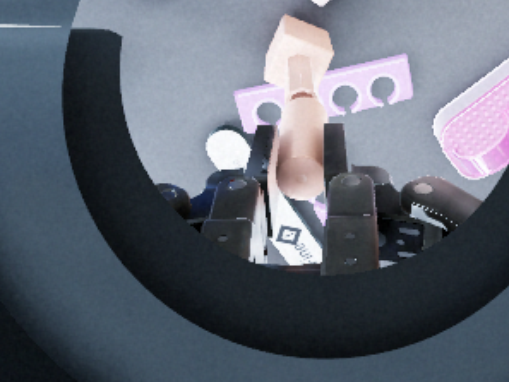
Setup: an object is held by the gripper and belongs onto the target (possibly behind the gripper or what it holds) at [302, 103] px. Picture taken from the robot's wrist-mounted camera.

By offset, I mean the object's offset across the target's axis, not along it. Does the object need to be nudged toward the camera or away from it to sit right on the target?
Toward it

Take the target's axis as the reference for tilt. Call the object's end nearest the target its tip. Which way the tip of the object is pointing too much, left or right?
It points too much to the right.
